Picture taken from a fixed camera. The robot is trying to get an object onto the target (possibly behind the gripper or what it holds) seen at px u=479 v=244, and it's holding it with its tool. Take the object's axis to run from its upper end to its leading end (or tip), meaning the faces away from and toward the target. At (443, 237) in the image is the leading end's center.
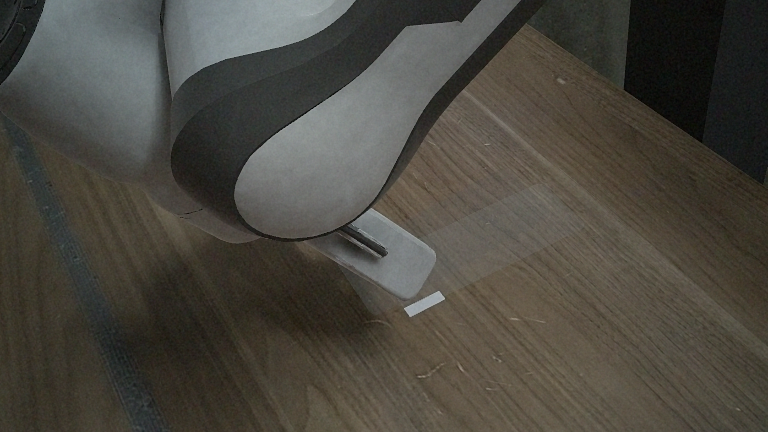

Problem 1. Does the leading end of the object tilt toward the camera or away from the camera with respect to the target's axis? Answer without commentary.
away
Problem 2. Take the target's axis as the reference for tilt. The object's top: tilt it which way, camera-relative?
Away from the camera.
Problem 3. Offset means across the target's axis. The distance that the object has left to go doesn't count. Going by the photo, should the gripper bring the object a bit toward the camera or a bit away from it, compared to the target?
A bit away from the camera, 2 mm.
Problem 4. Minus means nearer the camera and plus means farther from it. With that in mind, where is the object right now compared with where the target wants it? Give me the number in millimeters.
-2 mm
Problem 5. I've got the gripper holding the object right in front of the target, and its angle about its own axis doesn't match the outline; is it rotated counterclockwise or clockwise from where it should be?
It's rotated 2° counterclockwise from where it should be.
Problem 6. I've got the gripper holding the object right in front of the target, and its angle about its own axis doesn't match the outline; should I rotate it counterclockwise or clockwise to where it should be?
Rotate it 2° clockwise.
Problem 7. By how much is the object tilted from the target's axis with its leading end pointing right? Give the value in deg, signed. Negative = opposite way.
1
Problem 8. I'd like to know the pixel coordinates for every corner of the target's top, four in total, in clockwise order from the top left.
(369, 260), (541, 180), (591, 228), (409, 317)
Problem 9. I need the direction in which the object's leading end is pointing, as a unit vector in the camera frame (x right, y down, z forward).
[0.15, 0.61, 0.78]
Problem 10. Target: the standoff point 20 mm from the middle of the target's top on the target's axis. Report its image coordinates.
(478, 225)
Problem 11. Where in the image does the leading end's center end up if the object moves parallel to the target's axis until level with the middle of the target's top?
(444, 250)
